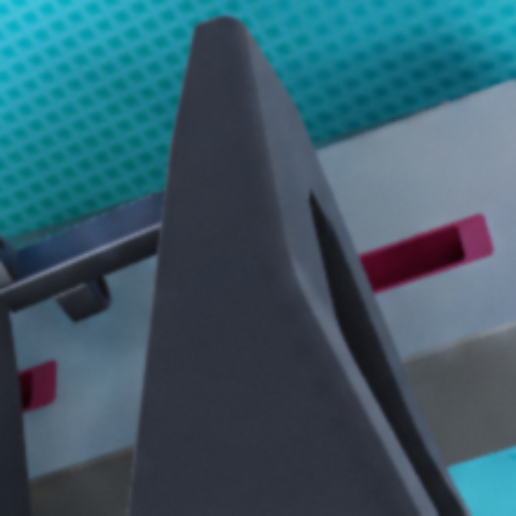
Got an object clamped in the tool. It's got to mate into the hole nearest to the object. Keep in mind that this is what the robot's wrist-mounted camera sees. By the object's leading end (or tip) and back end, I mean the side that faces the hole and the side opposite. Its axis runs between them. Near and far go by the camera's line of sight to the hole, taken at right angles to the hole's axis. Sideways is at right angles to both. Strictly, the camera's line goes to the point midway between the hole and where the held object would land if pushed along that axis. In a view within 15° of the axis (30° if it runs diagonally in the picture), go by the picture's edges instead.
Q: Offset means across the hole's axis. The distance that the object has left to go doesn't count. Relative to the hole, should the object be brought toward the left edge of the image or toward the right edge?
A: It should be brought toward the right edge.
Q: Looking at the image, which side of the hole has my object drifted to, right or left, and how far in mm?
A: Left, 12.7 mm
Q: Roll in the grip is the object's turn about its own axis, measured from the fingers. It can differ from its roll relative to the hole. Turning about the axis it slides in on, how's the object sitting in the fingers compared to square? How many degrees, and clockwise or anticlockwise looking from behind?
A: 7 degrees anticlockwise
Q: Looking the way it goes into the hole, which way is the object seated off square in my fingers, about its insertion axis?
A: Counterclockwise
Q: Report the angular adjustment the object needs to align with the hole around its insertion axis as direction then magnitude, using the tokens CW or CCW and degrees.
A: CW 3
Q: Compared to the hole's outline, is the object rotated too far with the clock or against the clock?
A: against
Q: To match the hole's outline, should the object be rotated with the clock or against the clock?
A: with
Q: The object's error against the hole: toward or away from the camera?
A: Toward
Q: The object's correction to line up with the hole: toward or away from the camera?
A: Away
